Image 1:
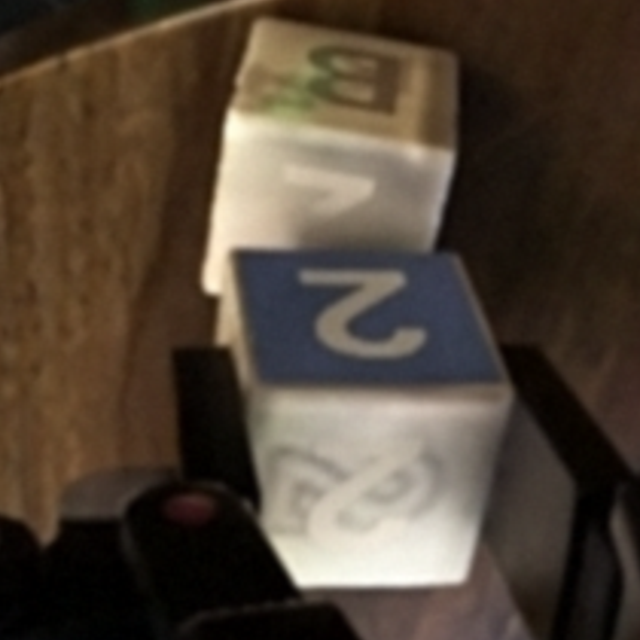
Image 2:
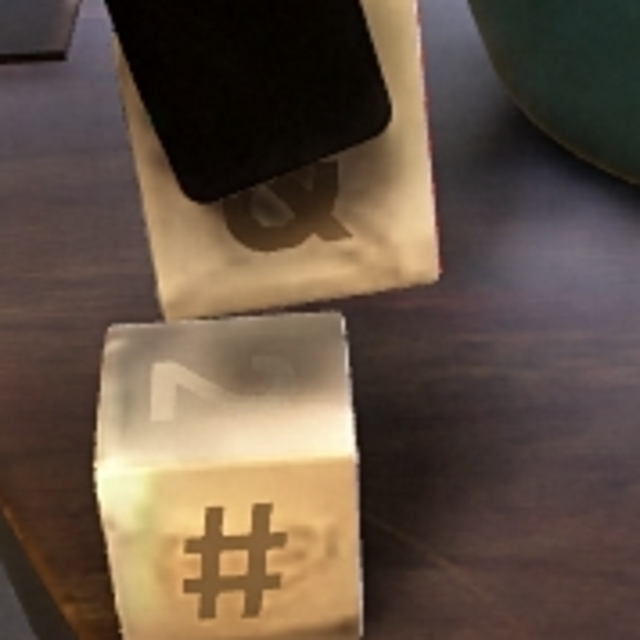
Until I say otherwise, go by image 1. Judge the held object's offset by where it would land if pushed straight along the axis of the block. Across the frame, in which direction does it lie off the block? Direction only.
right
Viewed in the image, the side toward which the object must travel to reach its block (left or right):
Left
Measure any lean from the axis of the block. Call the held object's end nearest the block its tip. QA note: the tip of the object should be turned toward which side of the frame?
Right
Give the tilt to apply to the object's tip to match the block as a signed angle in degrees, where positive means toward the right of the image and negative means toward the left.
+13°
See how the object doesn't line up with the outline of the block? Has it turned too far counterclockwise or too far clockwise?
counterclockwise
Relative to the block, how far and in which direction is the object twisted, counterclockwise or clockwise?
It's twisted 3° counterclockwise.
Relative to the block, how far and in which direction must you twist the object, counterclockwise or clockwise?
Twist it 3° clockwise.
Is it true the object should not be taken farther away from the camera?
Yes
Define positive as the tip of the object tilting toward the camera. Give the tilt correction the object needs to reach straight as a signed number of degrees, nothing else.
4
